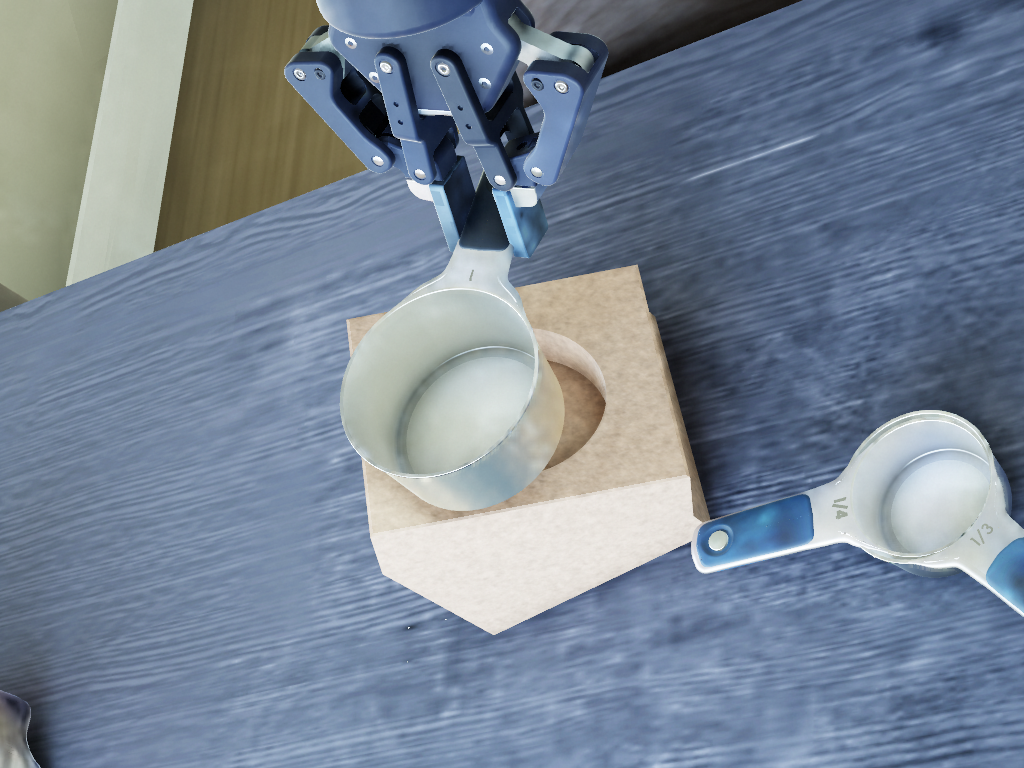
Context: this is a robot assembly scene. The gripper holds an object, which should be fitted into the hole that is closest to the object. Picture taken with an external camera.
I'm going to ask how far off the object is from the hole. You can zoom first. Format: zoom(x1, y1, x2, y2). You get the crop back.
zoom(190, 270, 630, 710)
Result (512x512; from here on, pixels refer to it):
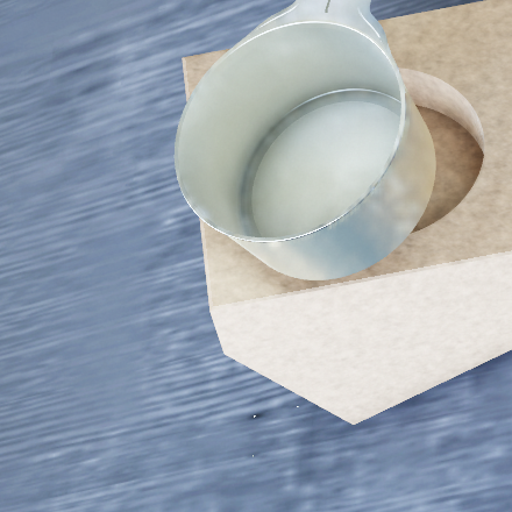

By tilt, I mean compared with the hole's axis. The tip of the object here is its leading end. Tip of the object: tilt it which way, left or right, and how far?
16° to the left

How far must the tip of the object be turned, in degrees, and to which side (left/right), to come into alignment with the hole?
16 degrees, left

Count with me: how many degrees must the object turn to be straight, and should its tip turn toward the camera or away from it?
6 degrees, toward the camera.

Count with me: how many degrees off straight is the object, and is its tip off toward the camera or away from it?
6 degrees, away from the camera.

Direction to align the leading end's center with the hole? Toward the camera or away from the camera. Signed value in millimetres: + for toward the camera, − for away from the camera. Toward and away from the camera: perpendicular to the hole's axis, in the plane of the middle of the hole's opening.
-30

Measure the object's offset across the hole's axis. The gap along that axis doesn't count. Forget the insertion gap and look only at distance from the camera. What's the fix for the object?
Move it away from the camera.

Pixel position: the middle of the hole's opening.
[375, 151]

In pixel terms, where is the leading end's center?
[336, 183]

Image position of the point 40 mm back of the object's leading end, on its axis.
[293, 133]

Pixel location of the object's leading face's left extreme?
[240, 219]

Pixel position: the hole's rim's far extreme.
[357, 70]

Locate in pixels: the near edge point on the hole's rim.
[395, 237]

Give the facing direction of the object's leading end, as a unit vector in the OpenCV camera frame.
[0.36, 0.45, 0.81]

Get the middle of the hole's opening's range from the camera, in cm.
82.6 cm

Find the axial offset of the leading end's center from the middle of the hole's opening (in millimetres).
25 mm

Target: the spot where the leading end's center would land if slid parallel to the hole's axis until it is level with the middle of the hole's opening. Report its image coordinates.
[345, 222]

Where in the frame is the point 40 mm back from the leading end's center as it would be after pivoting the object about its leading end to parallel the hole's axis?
[320, 115]

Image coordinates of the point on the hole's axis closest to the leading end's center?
[367, 111]

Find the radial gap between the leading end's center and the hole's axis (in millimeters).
34 mm
